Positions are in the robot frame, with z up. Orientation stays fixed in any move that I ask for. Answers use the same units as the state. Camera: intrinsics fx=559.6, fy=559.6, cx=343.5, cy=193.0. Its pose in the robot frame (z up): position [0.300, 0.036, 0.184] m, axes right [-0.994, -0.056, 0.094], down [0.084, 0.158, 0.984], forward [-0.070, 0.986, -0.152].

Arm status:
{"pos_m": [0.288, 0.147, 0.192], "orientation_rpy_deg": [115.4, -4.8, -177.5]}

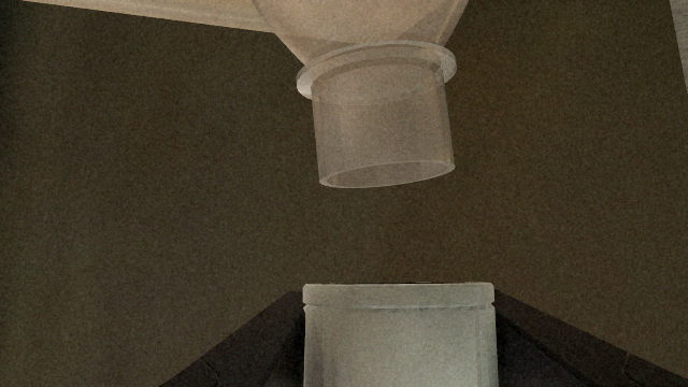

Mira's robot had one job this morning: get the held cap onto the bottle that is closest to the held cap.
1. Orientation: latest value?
[115.4, -4.8, -177.5]
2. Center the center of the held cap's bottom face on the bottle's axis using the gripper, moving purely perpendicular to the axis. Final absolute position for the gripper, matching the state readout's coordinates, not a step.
[0.287, 0.150, 0.192]
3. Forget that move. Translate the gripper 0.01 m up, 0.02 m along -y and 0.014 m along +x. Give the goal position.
[0.302, 0.127, 0.202]
